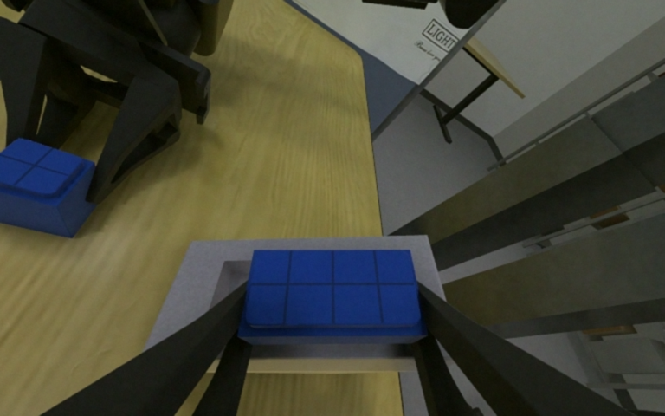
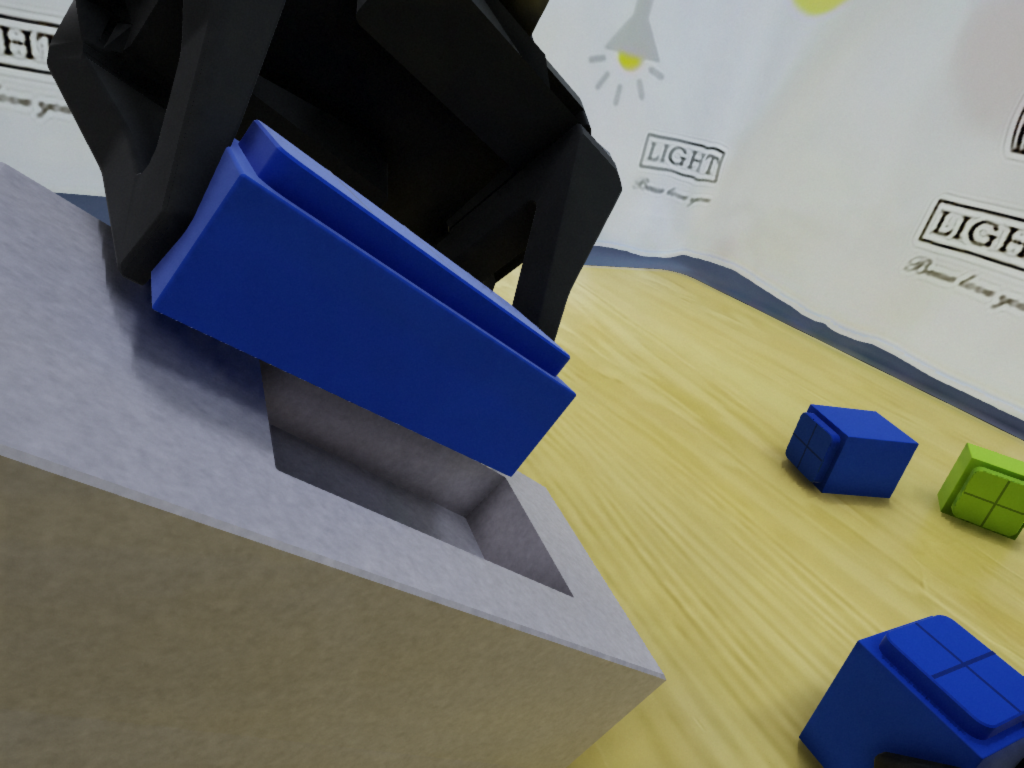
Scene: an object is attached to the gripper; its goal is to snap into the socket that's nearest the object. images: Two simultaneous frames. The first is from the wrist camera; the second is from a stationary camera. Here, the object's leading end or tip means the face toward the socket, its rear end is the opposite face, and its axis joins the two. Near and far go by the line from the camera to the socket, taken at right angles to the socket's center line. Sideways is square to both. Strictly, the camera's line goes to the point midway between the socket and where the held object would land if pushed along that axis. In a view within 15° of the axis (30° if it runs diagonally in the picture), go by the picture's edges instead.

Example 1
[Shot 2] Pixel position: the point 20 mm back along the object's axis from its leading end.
x=414, y=267
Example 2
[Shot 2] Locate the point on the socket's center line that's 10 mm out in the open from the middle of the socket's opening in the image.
x=462, y=437
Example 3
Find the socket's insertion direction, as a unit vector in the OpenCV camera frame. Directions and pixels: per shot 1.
[0.05, 0.65, 0.76]
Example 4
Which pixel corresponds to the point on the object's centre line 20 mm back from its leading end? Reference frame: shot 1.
x=332, y=287
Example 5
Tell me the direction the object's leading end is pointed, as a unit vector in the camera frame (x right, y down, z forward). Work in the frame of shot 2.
[-0.61, 0.78, 0.13]
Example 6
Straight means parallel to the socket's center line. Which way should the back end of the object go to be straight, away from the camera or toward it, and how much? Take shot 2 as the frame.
Toward the camera, 2.1 degrees.
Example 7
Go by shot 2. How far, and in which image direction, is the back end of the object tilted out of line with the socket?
5.9° to the left
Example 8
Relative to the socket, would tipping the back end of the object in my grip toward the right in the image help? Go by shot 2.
Yes
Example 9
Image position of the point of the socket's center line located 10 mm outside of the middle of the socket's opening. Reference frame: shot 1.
x=279, y=284
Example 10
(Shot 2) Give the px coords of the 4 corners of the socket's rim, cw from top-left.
x=255, y=332, x=505, y=477, x=574, y=598, x=275, y=469
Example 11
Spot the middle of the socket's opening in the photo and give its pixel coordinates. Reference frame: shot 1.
x=283, y=293
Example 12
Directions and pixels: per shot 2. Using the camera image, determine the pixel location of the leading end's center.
x=344, y=363
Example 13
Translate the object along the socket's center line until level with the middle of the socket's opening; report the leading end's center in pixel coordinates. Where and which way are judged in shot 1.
x=333, y=308
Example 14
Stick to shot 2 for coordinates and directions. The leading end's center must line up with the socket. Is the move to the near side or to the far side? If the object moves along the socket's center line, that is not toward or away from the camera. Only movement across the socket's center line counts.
far side
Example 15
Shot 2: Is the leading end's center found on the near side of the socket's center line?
yes
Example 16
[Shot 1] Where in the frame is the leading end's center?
x=332, y=302
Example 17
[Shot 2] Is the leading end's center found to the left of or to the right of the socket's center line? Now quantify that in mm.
left, 23.7 mm
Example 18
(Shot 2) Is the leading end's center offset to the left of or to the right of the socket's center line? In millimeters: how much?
left, 23.7 mm
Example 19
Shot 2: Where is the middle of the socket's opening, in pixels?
x=426, y=474
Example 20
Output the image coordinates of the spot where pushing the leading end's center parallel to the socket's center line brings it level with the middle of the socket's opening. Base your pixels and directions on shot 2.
x=315, y=396
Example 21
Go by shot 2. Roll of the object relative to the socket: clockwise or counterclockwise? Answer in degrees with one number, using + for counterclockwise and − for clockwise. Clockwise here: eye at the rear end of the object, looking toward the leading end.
0.7
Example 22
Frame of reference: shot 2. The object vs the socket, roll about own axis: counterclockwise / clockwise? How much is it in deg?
counterclockwise, 0.7 degrees
